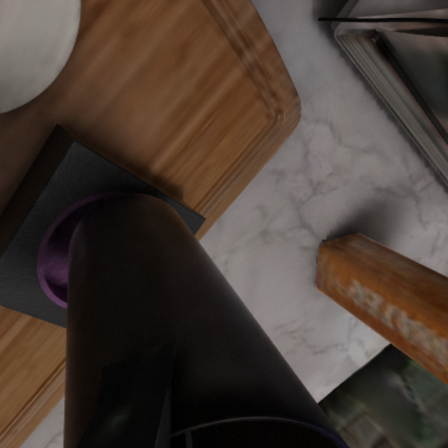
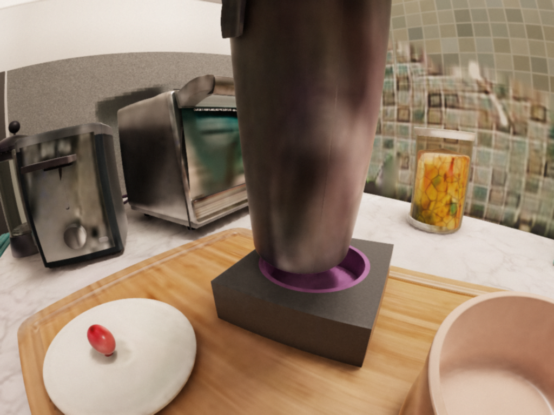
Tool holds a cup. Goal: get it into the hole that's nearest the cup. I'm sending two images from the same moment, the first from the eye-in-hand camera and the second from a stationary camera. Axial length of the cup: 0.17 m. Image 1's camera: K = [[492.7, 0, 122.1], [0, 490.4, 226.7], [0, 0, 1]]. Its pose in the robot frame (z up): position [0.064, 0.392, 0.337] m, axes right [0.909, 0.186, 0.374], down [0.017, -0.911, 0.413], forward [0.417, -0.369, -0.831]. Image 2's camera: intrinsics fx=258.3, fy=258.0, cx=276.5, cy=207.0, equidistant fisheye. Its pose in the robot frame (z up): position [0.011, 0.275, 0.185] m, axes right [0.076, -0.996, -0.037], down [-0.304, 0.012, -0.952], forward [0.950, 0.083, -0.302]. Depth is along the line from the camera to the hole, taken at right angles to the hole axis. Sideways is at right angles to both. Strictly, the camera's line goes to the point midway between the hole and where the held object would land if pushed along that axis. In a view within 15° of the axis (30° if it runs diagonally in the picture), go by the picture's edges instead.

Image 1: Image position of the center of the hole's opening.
[101, 254]
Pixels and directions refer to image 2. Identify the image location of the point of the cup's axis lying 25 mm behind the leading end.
[302, 215]
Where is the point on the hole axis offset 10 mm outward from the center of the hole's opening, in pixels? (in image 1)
[107, 262]
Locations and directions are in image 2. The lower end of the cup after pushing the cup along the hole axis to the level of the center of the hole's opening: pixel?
[300, 253]
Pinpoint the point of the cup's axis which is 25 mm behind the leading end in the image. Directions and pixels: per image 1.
[134, 269]
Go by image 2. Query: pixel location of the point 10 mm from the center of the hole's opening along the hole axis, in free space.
[314, 248]
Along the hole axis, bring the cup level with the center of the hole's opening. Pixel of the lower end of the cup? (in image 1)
[121, 240]
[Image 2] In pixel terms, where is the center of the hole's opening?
[314, 260]
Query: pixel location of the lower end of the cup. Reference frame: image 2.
[300, 242]
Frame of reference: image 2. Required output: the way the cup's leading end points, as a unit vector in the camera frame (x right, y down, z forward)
[0.00, 0.85, 0.52]
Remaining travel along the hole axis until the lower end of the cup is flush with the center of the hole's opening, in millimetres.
9.8 mm
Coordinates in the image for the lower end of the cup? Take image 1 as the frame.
[127, 247]
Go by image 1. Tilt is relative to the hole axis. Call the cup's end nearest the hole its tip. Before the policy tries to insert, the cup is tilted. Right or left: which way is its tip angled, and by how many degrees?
Right, 12 degrees
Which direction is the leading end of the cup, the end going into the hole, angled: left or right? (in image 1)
right
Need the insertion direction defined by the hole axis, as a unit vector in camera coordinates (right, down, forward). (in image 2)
[0.04, 0.95, 0.30]
